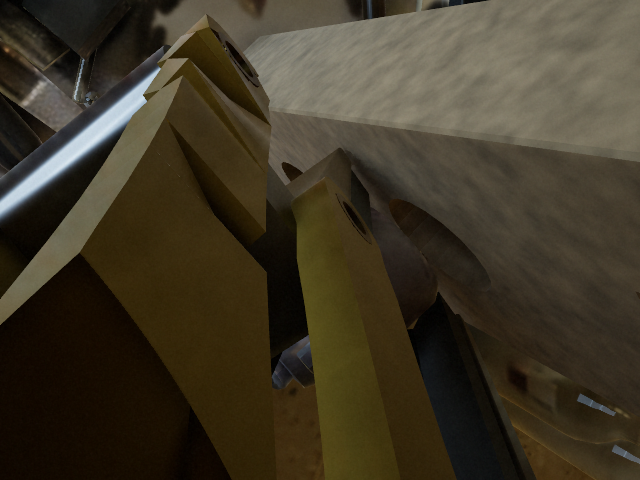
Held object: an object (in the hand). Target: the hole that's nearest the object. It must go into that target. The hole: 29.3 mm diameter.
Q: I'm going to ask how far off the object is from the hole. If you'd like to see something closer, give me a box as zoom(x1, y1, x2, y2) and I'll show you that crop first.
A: zoom(320, 100, 600, 380)
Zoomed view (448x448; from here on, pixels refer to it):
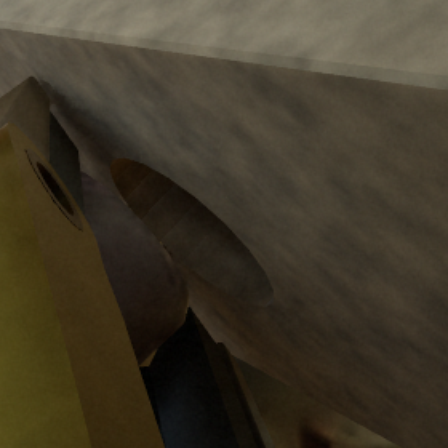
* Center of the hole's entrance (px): (188, 233)
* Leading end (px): (121, 238)
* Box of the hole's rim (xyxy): [110, 158, 273, 305]
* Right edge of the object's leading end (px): (190, 312)
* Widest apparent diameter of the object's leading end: 199 px
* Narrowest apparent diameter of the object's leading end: 53 px
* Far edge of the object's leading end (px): (105, 257)
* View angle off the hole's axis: 75°
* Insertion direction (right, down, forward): [0.69, -0.71, 0.15]
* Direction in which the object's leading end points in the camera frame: [0.74, -0.65, 0.19]
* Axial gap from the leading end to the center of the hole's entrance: 7.2 mm
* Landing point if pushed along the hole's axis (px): (155, 201)
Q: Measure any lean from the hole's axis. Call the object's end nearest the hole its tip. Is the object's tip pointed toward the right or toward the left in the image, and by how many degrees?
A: Toward the right, 4°
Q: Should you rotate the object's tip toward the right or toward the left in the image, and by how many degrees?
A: Toward the left, 4°
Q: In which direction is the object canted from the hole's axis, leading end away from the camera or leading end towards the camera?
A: Away
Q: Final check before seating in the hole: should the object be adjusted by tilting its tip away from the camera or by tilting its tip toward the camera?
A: It should be adjusted by tilting its tip 3° toward the camera.
